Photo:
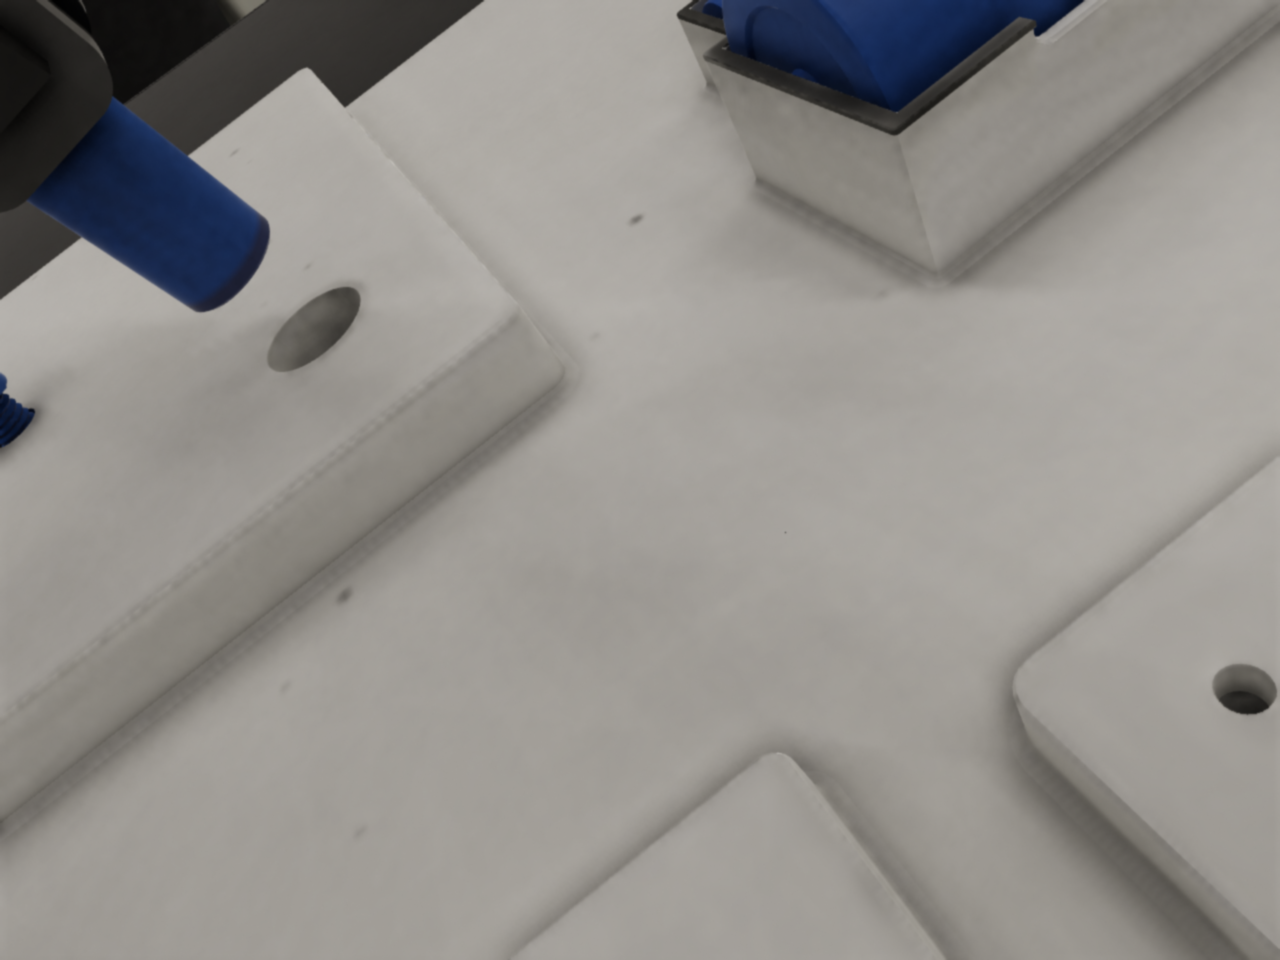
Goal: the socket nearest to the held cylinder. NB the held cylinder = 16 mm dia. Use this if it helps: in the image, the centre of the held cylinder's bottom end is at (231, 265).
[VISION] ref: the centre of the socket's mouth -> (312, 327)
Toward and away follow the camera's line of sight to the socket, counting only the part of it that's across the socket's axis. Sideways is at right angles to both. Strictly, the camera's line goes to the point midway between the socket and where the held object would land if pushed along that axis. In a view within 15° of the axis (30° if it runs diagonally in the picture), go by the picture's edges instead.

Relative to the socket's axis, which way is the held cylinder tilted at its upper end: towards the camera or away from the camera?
Towards
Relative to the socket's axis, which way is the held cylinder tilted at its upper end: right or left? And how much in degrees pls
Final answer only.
Left, 9°
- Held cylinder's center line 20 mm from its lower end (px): (93, 165)
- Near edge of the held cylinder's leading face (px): (249, 283)
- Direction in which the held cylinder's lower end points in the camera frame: [0.50, 0.43, 0.75]
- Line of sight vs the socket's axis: 66°
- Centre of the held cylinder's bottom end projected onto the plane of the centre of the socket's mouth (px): (302, 336)
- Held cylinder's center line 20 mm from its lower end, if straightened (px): (109, 144)
